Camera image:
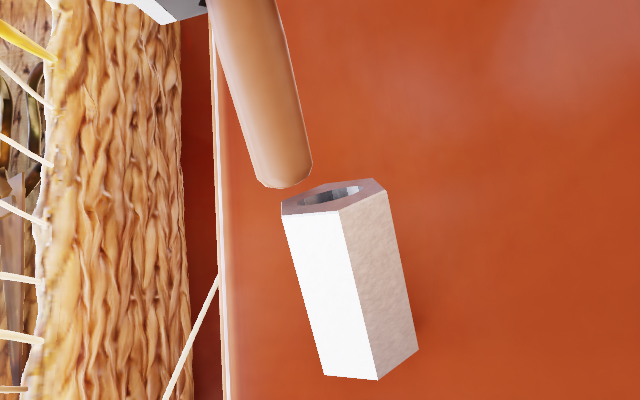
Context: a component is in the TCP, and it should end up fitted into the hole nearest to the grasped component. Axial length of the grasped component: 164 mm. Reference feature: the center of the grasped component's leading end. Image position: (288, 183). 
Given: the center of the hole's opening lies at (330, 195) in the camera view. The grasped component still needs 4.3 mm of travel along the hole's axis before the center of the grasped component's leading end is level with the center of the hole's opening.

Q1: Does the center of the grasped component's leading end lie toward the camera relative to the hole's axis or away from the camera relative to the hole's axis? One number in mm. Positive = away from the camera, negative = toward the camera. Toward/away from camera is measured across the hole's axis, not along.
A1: 8.6
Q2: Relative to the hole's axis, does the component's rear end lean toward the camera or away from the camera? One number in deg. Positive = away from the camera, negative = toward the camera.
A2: 0
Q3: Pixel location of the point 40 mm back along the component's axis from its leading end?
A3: (251, 41)
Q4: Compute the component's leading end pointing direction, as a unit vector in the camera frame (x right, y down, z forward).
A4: [0.23, 0.94, 0.26]
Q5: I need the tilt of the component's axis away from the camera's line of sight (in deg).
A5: 78 deg
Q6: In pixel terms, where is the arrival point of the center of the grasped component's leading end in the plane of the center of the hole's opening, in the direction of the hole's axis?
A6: (292, 197)
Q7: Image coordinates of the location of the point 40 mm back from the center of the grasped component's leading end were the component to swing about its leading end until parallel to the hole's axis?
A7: (251, 42)
